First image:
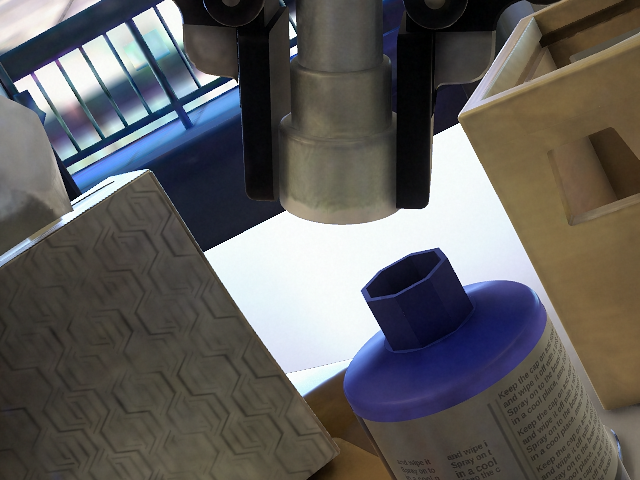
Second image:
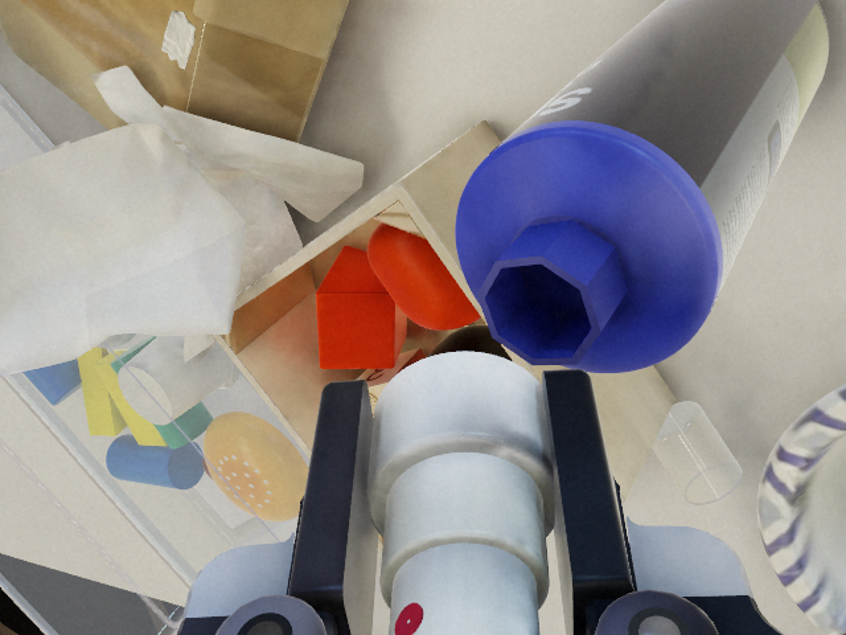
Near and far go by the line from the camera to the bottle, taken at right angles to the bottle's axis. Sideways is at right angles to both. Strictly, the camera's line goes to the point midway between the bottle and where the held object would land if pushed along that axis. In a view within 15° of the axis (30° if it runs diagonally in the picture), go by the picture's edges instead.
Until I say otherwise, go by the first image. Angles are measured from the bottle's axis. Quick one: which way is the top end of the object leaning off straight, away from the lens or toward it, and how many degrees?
Toward the lens, 12°
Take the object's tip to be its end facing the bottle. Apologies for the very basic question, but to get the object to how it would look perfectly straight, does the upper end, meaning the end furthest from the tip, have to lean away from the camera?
Yes
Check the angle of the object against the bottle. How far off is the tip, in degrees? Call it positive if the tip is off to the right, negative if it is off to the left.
-26°
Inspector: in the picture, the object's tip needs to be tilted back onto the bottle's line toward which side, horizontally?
Right
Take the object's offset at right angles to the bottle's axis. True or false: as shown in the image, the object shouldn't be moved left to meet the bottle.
True
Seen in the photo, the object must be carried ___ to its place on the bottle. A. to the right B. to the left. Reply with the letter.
A
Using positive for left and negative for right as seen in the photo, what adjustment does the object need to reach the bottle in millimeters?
-4.0 mm
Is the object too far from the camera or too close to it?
Too close to the camera, by 5.4 mm.
